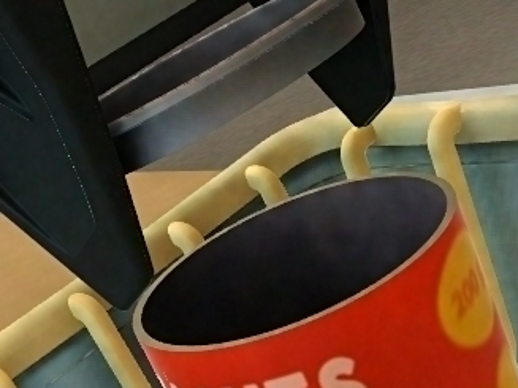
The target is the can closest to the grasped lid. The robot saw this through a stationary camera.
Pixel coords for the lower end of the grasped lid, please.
(214, 104)

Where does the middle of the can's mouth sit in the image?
(291, 257)

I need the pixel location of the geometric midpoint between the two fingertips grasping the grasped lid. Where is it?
(273, 192)

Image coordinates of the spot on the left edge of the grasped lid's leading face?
(69, 186)

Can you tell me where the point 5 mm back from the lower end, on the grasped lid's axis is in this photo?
(200, 78)

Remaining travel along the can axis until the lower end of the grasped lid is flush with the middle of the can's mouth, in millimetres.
30 mm

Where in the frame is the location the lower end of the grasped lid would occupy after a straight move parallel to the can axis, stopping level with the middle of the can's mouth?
(281, 256)

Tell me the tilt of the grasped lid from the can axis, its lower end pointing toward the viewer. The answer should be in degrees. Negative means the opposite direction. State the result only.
7

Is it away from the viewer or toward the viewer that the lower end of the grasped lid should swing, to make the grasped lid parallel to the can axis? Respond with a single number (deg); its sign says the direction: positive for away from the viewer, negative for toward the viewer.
7

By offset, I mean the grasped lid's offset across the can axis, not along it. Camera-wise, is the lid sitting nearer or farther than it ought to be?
farther

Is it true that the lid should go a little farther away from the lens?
No

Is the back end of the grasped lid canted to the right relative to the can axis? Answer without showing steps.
No
